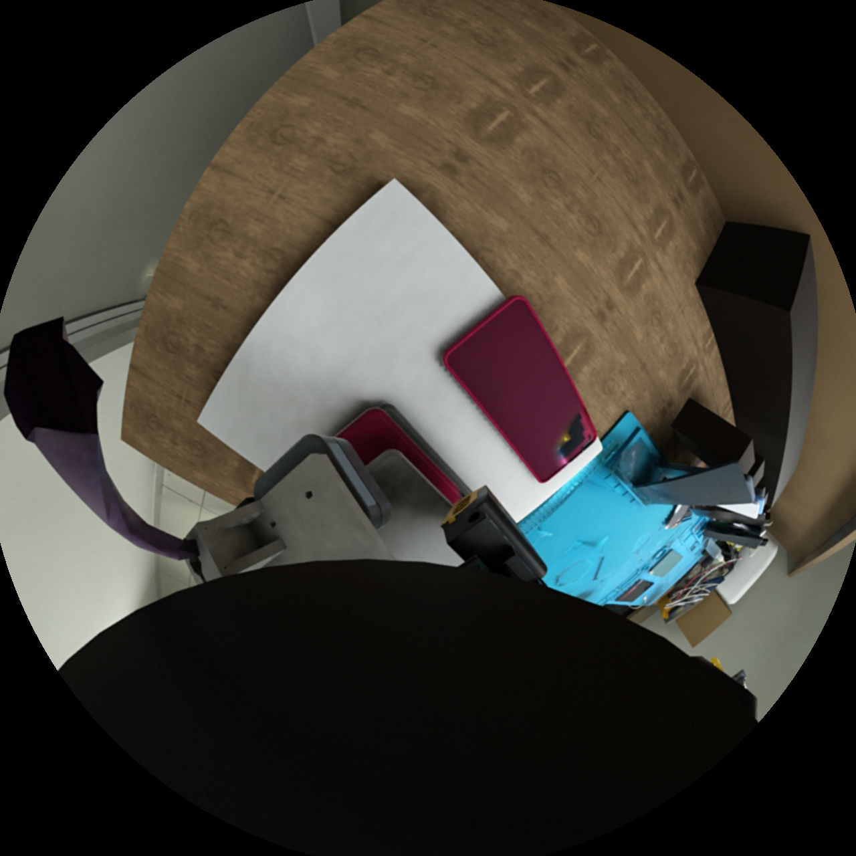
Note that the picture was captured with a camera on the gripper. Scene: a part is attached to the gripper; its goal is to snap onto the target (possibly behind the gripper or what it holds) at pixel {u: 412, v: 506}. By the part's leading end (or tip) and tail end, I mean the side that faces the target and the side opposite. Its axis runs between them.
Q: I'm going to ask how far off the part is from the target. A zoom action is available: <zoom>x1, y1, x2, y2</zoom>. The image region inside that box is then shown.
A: <zoom>190, 290, 560, 660</zoom>
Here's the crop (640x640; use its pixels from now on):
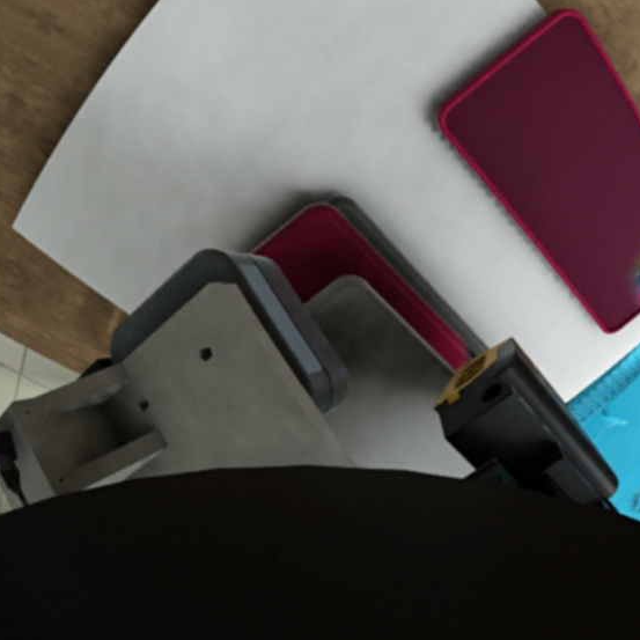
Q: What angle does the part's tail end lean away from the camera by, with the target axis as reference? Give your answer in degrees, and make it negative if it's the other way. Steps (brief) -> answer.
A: Leading end at (395, 426)
10 mm back along its center line: (401, 444)
If it were straight, that would be at (399, 445)
The difference has a component of 0.1 px towards the camera
At about 1.58 px/mm, that's 0.1 / 1.58 = 0.1 mm
Its tail end leans asin(0.1 / 10) = 1° that way, so its leading end points away from the camera
Final answer: -1
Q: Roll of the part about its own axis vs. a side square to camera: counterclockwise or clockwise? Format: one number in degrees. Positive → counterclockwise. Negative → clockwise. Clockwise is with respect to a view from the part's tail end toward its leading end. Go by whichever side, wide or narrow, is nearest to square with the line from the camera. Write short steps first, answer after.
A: Across its leading end, its midline runs from (331, 468) to (464, 378)
Square to the camera, that would run from (314, 450) to (475, 399)
So it's rolled about 24° counterclockwise
Final answer: 24
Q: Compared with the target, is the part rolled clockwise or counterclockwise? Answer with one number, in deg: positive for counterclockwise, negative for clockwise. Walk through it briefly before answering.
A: Across its leading end, its midline runs from (331, 468) to (464, 378)
Matched to the target, that would run from (333, 468) to (463, 377)
So it's rolled about 1° clockwise
Final answer: -1
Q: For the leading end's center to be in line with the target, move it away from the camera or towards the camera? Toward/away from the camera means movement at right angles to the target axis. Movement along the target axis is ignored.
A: Towards
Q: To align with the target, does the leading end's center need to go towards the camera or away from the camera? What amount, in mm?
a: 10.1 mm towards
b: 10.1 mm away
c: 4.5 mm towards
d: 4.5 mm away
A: c
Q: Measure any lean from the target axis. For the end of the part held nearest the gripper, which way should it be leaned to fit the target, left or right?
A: left
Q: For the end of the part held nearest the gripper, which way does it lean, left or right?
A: right
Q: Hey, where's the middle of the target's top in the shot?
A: (384, 374)
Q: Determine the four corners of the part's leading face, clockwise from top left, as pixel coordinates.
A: (201, 382), (351, 264), (536, 447), (423, 519)
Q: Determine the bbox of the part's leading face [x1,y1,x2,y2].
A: [201, 264, 536, 519]
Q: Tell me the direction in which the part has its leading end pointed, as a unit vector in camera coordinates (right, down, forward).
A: [-0.26, -0.45, 0.85]
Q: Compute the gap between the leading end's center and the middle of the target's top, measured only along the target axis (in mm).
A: 26.0
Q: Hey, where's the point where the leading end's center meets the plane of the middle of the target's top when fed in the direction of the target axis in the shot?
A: (386, 382)
